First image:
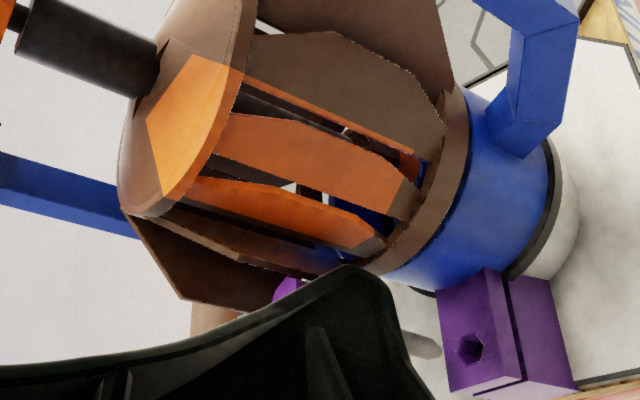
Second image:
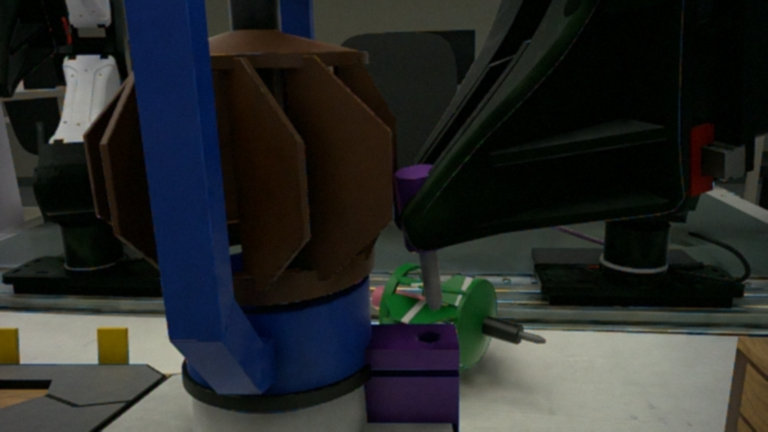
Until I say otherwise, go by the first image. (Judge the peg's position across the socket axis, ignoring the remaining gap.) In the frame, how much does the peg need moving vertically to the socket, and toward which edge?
3 mm, toward the top edge

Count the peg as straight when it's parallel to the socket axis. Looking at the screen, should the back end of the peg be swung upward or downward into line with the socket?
downward

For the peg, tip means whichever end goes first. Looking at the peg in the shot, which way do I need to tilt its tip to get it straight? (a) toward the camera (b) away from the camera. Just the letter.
b

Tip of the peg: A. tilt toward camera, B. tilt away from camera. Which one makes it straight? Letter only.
B
